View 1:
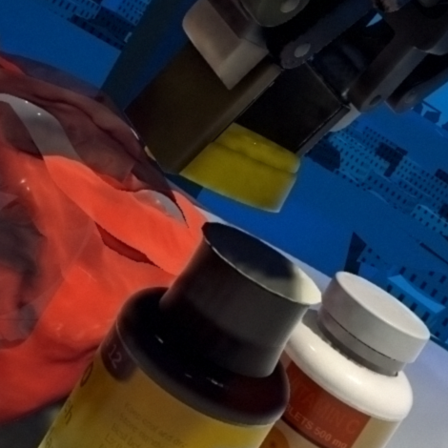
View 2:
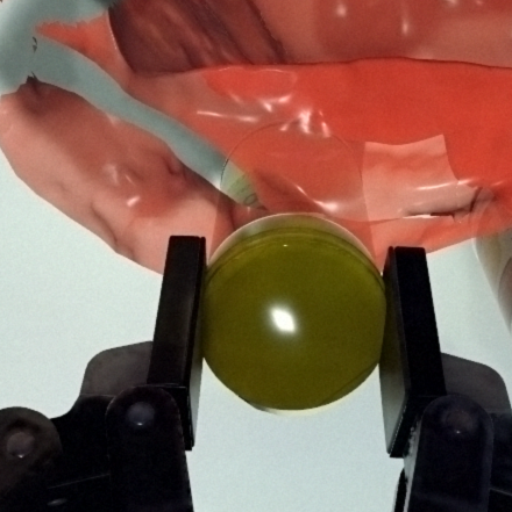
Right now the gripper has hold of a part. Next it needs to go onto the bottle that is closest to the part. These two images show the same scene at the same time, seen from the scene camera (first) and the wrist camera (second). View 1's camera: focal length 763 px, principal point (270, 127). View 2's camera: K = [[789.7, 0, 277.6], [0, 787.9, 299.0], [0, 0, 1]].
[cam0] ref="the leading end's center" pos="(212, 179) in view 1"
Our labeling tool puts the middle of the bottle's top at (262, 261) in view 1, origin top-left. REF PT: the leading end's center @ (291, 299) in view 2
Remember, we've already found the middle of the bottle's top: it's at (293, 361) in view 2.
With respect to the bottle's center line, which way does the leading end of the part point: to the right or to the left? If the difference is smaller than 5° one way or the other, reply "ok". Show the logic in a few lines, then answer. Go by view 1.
Leading end at (212, 179)
10 mm back along its center line: (228, 145)
If it were straight, that would be at (231, 148)
The difference has a component of 4.4 px to the left
At about 3.75 px/mm, that's 4.4 / 3.75 = 1.2 mm
Its rear end leans asin(1.2 / 10) = 7° that way, so its leading end points to the right
=> right

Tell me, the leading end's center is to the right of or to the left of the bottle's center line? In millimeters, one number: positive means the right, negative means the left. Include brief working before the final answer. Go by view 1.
Leading end at (212, 179), bottle at (262, 261)
Gap along the axis ≈ 9.4 mm
Pushed straight on, it lands at (194, 209)
Its miss has a component of 84.8 px to the left
Scale that way ≈ 3.81 px/mm
Offset = 84.8 / 3.81 = 22.3 mm
=> -22.3

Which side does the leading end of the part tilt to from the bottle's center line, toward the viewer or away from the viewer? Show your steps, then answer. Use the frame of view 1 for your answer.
If it were straight, the part would be seen about 78° from end-on
It's seen about 83° from end-on
Its rear end leans 83 - 78 = 5° away from the viewer, so its leading end points toward the viewer
=> toward

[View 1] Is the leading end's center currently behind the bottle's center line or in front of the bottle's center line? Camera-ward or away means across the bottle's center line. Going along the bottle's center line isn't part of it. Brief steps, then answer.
View 1: leading end at (212, 179), bottle at (262, 261)
View 2: leading end at (291, 299), bottle at (293, 361)
Let g be the gap along the axis, d the offset away from view 1's camera, and s the offset to the right in view 1
s ≈ -22.2 mm
In view 1 it looks 11.0 mm out along the axis: 0.97 g + 0.26 d + 0.01 s = 11.0
In view 2 it looks -0.3 mm across the axis (right is positive): 0.92 d + 0.39 s = -0.3
Solving: g = 9.1 mm, d = 9.1 mm
=> behind
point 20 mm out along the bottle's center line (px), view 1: (302, 195)
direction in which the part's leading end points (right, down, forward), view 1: [-0.42, 0.91, 0.03]
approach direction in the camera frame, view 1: [-0.52, 0.85, 0.11]
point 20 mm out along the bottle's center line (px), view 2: (294, 415)
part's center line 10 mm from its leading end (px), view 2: (292, 319)
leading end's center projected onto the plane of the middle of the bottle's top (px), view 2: (291, 277)
